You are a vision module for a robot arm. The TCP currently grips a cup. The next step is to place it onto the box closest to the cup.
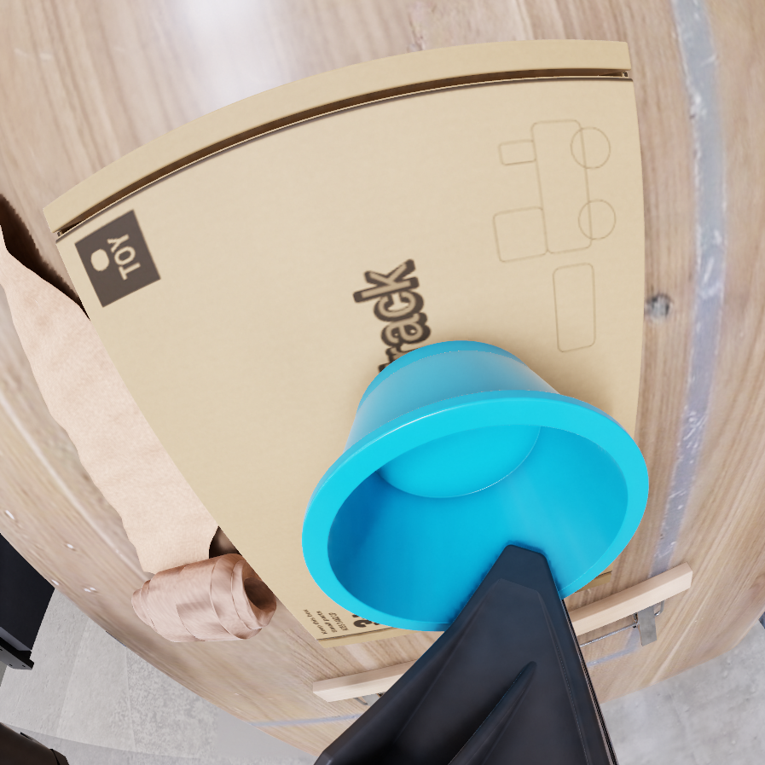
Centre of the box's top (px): (416, 462)
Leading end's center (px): (452, 428)
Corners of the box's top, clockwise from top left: (52, 239), (634, 75), (613, 572), (316, 641)
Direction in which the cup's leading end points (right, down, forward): [-0.14, -0.62, 0.78]
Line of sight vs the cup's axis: 38.6 degrees
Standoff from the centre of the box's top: 1.3 mm
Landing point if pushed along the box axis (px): (451, 425)
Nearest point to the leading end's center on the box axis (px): (416, 465)
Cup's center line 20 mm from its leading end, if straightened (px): (465, 476)

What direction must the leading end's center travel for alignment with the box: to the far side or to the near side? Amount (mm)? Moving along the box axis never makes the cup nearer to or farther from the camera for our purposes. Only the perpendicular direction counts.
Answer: Far side, 10.6 mm

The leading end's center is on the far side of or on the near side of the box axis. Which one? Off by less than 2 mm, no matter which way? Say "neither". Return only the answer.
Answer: Near side

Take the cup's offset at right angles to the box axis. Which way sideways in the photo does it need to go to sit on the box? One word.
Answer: left

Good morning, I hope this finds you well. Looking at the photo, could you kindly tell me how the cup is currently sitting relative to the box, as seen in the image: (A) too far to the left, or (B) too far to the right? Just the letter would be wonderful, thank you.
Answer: B

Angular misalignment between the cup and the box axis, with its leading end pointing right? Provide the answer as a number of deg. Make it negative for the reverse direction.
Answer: 0.3
